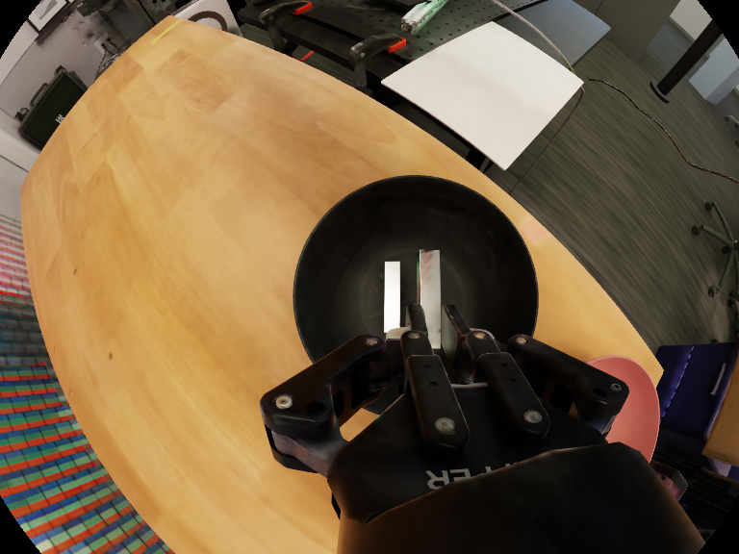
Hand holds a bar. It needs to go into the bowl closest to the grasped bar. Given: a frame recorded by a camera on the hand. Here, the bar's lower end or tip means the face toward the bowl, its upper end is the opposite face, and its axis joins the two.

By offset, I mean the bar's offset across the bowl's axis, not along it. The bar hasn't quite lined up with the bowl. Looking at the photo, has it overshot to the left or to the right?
It has overshot to the right.
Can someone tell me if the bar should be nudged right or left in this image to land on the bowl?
It should be nudged left.
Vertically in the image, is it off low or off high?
Low
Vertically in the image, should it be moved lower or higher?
Higher
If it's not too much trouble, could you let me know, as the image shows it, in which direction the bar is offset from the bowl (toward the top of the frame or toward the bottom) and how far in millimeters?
Toward the bottom of the frame, 7 mm
